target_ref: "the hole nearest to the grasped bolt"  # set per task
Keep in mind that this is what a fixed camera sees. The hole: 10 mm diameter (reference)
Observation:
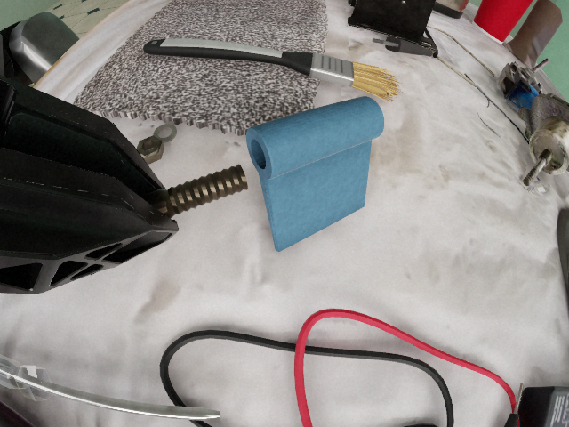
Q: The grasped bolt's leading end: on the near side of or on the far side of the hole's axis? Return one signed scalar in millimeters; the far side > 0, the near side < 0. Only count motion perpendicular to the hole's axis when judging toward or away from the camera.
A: -0.6
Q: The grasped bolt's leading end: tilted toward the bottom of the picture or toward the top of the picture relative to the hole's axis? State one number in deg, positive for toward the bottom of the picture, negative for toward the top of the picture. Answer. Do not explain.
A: 4
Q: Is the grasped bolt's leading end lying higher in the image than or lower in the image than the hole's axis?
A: lower
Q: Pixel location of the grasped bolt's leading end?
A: [242, 177]
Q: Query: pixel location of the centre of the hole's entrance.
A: [258, 154]
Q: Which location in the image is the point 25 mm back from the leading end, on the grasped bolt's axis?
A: [163, 205]
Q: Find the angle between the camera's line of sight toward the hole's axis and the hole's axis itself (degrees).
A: 71 degrees
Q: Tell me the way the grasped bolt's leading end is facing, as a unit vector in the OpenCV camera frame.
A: [0.89, -0.34, 0.30]
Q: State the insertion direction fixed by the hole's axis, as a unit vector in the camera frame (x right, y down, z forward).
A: [0.85, -0.40, 0.34]
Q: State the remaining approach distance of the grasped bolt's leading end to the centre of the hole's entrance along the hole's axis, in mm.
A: 7.4 mm
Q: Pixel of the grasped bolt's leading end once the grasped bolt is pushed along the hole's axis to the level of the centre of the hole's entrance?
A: [264, 168]
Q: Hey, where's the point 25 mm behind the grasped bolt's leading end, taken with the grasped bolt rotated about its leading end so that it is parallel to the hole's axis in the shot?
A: [165, 210]
